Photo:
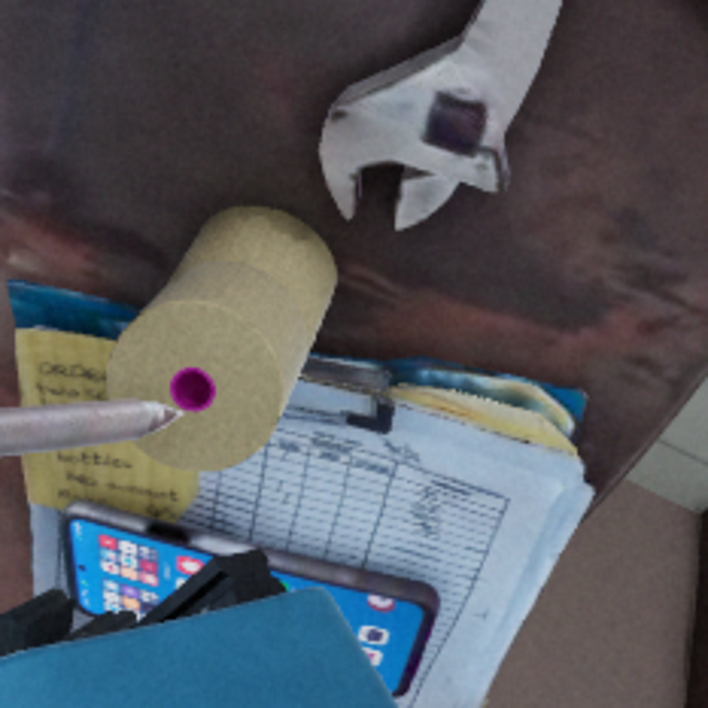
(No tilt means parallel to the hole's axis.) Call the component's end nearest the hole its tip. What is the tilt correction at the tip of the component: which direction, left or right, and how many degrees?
Left, 20°
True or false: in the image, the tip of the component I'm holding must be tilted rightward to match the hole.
False
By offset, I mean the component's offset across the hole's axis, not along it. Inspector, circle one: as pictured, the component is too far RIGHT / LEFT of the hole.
Right
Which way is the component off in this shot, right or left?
It's off to the right.
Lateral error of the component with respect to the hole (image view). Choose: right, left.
Right
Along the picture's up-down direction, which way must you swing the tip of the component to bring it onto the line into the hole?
Upward
